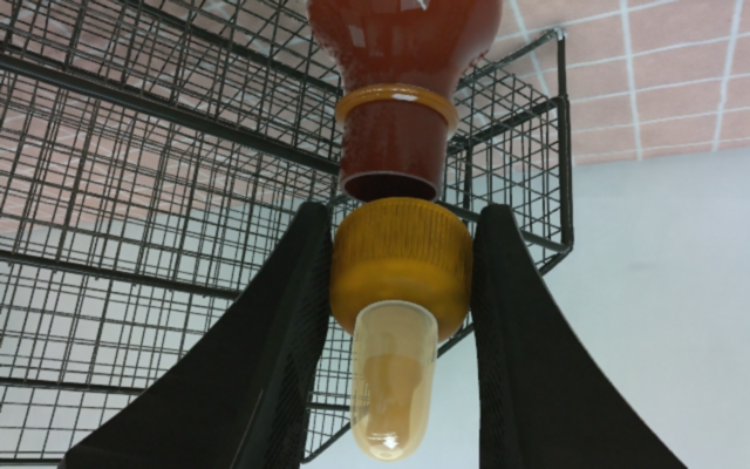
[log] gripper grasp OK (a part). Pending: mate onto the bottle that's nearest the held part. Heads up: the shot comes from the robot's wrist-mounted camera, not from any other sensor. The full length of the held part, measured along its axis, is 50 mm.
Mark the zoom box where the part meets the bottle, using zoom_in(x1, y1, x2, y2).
zoom_in(220, 79, 610, 469)
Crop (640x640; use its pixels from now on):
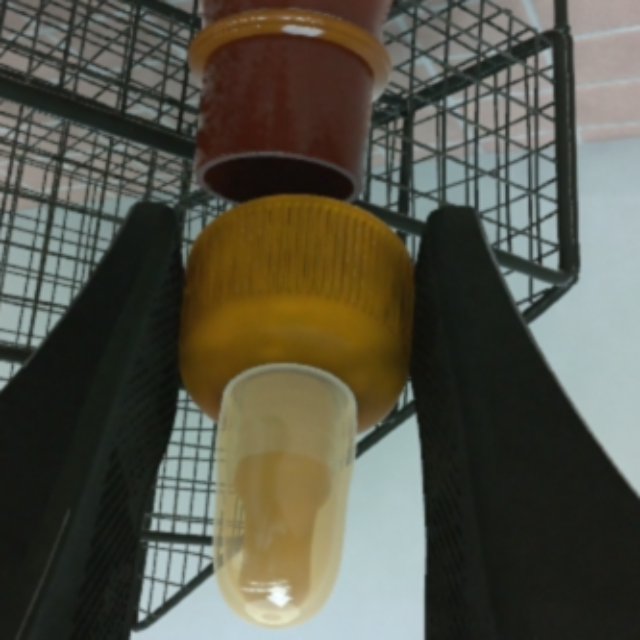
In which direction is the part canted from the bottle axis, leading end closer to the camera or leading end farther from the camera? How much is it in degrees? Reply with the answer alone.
farther, 28°
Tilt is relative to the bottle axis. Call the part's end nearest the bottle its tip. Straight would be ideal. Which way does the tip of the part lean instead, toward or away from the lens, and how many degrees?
Away from the lens, 28°
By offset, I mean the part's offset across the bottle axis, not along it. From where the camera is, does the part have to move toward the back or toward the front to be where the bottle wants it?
front
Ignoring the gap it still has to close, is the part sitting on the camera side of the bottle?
No
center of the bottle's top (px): (278, 185)
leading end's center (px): (299, 275)
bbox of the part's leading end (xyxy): [188, 191, 414, 345]
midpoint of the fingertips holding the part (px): (300, 259)
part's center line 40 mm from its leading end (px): (281, 537)
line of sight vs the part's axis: 48°
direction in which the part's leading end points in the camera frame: [0.09, -0.72, 0.69]
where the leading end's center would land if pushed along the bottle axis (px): (305, 198)
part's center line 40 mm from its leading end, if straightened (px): (278, 569)
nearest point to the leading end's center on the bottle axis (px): (272, 265)
